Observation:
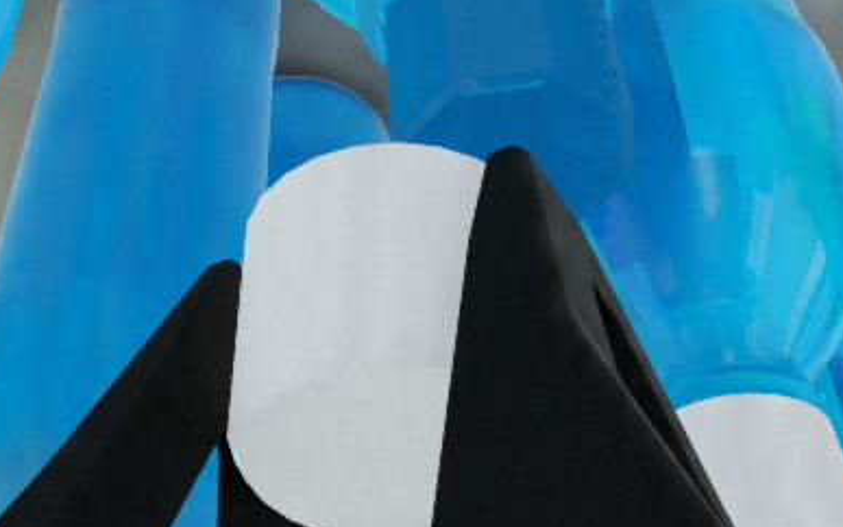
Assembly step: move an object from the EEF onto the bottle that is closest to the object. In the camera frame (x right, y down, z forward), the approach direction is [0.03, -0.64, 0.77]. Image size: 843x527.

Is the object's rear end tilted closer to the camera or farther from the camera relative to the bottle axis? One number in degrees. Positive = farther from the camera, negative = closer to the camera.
-2
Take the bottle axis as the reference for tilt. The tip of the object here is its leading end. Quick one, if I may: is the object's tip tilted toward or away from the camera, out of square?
Away
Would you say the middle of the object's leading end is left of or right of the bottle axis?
left
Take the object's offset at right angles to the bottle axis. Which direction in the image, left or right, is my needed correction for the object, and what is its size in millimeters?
Right, 13.2 mm
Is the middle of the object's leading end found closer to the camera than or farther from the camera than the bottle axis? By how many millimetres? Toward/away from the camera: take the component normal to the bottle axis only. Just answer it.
7.3 mm farther
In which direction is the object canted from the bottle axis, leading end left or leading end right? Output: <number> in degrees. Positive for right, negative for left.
1
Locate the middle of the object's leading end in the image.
(393, 249)
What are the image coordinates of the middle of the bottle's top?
(514, 159)
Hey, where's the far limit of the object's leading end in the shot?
(407, 340)
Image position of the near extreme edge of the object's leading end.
(376, 143)
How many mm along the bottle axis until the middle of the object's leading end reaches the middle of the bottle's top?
4.4 mm
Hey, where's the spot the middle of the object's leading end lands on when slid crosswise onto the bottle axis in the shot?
(520, 191)
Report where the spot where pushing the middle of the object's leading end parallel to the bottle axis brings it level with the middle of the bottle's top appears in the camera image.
(391, 216)
